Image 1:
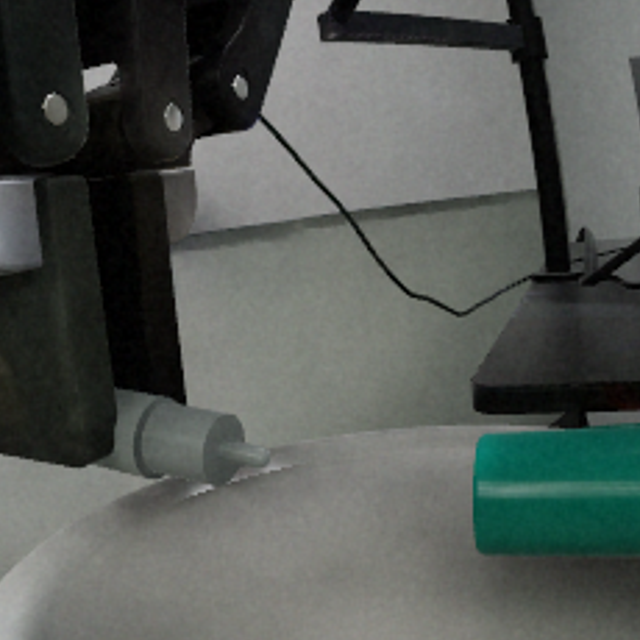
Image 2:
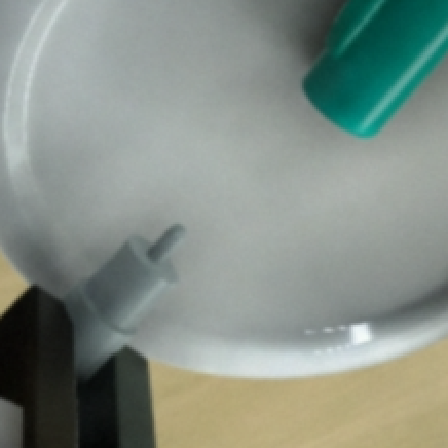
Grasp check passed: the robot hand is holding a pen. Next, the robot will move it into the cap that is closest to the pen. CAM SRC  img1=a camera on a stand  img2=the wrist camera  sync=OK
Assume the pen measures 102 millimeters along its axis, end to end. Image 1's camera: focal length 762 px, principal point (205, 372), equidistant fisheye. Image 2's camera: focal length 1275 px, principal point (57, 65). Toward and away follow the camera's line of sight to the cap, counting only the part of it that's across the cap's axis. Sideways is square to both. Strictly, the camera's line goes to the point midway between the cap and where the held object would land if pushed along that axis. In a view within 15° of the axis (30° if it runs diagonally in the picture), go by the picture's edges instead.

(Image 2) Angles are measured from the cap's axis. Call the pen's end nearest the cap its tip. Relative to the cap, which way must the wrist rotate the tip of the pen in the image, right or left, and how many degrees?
Left, 4 degrees

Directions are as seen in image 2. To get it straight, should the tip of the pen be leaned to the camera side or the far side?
Lean it 11° to the camera side.

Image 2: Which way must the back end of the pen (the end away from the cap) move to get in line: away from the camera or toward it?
Away from the camera

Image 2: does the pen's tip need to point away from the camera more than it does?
no

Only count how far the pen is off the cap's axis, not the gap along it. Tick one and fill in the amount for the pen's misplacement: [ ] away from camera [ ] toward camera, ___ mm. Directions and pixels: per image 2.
Toward camera, 4.5 mm

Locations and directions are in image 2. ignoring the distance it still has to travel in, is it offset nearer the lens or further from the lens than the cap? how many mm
nearer the lens, 4.5 mm

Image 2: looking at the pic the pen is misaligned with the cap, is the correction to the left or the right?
to the right
